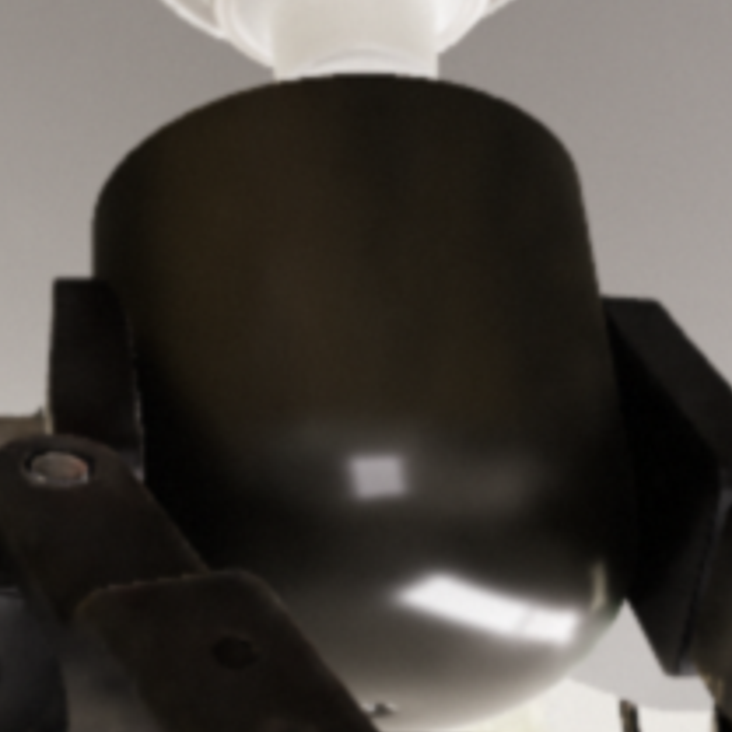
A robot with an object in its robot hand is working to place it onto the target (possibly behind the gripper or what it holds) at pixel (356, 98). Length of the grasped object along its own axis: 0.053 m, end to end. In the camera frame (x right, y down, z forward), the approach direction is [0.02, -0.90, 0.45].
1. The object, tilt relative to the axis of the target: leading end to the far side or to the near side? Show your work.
If it were straight, the object would be seen about 62° from end-on
It's seen about 56° from end-on
Its tail end leans 62 - 56 = 6° to the near side, so its leading end points to the far side
Answer: far side
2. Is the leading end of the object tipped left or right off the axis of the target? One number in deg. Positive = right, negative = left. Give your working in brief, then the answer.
Leading end at (332, 227)
50 mm back along its center line: (373, 677)
If it were straight, that would be at (358, 693)
The difference has a component of 16.8 px right
At about 10.89 px/mm, that's 16.8 / 10.89 = 1.5 mm
Its tail end leans asin(1.5 / 50) = 2° that way, so its leading end points left
Answer: -2
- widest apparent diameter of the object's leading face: 490 px
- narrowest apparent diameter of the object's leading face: 274 px
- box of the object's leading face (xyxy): [92, 70, 580, 349]
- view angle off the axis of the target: 58°
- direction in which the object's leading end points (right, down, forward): [0.00, -0.84, 0.54]
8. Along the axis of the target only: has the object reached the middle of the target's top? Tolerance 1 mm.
no
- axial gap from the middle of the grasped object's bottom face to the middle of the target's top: 16.3 mm
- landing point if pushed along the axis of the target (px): (325, 99)
